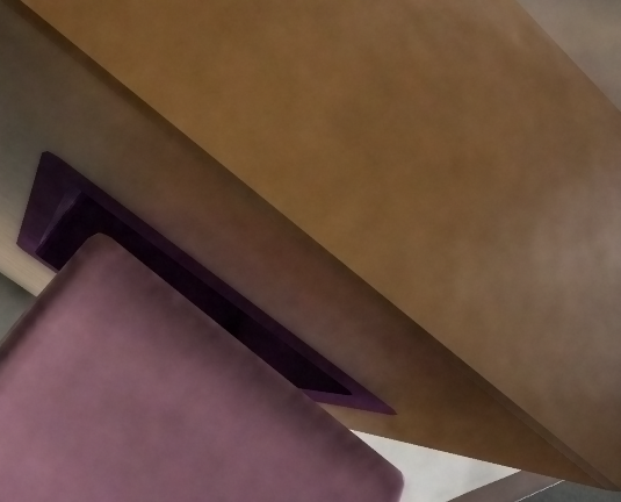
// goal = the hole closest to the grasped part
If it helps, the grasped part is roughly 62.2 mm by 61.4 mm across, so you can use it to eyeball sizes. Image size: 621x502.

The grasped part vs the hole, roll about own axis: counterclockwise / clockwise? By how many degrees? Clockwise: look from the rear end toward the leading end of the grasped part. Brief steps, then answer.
Across its leading end, its midline runs from [56, 276] to [288, 455]
Matched to the hole, that would run from [56, 276] to [288, 455]
So it's rolled about 0°
Answer: 0°
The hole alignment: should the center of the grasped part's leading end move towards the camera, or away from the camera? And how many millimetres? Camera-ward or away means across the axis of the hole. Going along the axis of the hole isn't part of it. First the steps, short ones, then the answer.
Leading end at [178, 370], hole at [161, 309]
Gap along the axis ≈ 11.1 mm
Pushed straight in, it lands at [205, 323]
Its miss has a component of 11.3 px towards the camera
Scale that way ≈ 1.15 px/mm
Offset = 11.3 / 1.15 = 9.8 mm
Answer: 9.8 mm away
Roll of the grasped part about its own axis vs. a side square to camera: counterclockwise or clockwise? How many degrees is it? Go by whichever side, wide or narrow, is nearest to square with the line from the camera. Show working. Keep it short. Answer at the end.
Across its leading end, its midline runs from [56, 276] to [288, 455]
Square to the camera, that would run from [53, 292] to [314, 455]
So it's rolled about 19° clockwise
Answer: 19° clockwise
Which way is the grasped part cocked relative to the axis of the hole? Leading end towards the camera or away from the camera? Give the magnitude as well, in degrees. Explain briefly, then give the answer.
If it were straight, the grasped part would be seen about 81° from end-on
It's seen about 74° from end-on
Its rear end leans 81 - 74 = 7° towards the camera, so its leading end points away from the camera
Answer: 7° away
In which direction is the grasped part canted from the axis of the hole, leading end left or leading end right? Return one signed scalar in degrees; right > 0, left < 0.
1
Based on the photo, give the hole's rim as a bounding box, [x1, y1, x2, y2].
[34, 182, 357, 396]
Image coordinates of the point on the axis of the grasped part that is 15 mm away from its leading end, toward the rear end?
[138, 439]
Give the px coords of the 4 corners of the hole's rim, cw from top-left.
[70, 182], [357, 396], [208, 375], [34, 253]
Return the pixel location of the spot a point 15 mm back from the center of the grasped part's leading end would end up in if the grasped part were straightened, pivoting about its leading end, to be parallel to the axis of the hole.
[138, 440]
